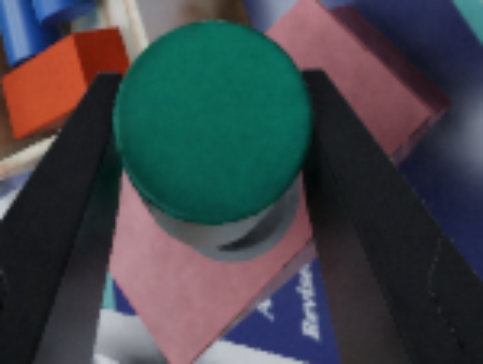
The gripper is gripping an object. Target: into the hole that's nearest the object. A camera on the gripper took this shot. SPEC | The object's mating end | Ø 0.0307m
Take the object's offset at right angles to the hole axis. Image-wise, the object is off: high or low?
High
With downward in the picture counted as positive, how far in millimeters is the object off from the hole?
-1.7 mm
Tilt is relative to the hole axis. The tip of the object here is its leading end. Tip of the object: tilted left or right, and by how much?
Left by 11.6°
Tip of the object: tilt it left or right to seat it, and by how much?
Right by 11.6°
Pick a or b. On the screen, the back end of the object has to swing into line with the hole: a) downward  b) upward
a
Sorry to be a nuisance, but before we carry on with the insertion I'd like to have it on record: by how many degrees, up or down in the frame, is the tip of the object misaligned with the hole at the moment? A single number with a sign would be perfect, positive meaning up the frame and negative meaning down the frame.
-7.5°
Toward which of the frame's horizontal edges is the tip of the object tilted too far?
Toward the bottom edge
